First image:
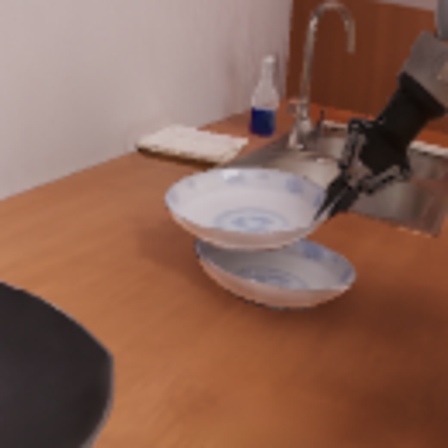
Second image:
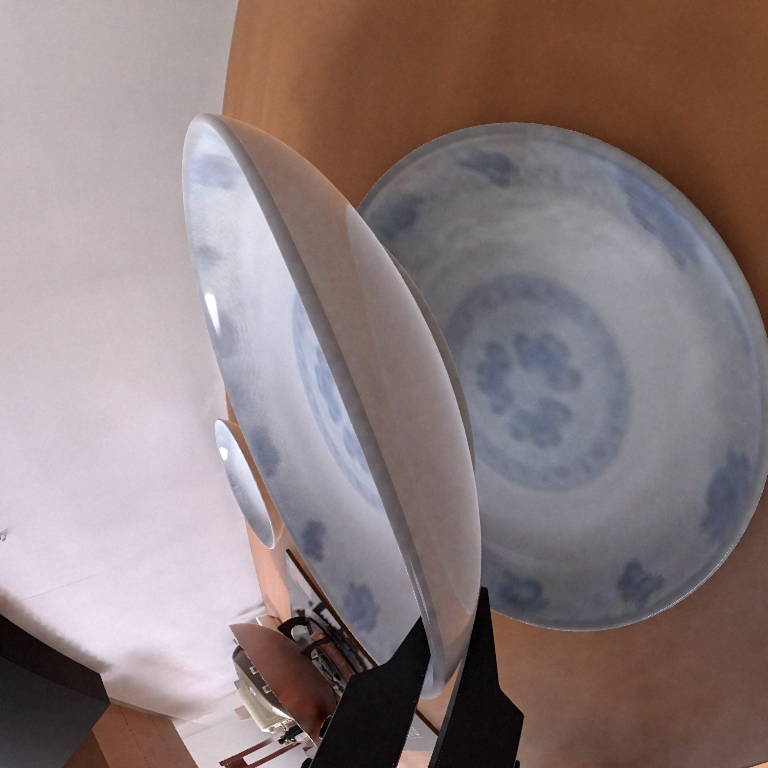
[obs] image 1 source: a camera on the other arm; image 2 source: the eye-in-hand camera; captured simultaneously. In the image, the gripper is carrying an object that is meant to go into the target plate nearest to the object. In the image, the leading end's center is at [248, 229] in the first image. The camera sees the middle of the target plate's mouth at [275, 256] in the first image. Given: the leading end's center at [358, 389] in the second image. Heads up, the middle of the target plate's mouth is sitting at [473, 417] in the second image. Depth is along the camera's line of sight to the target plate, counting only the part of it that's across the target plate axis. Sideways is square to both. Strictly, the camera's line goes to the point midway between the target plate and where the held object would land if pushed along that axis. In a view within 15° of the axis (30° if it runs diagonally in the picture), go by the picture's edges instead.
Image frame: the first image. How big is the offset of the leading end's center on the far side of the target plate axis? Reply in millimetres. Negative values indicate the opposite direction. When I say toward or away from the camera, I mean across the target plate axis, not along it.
+4.9
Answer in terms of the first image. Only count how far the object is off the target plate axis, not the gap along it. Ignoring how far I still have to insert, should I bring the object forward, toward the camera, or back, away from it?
I should bring it forward.
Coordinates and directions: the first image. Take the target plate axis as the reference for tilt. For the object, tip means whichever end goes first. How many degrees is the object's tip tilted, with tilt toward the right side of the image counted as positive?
7°
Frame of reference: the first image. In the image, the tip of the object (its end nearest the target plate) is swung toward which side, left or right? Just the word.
right
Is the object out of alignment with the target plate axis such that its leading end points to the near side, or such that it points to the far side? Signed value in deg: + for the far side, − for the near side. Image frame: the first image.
+7
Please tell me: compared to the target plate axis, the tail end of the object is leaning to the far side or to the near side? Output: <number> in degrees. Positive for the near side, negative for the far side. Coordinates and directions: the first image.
+7
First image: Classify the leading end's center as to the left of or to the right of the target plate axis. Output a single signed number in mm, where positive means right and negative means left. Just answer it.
-37.4
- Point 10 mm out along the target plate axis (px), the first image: [276, 248]
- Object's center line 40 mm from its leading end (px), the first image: [248, 197]
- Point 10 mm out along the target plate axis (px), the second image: [456, 426]
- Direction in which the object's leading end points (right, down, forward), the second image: [0.84, -0.34, 0.43]
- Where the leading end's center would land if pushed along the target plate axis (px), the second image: [404, 373]
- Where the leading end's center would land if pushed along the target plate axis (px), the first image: [245, 249]
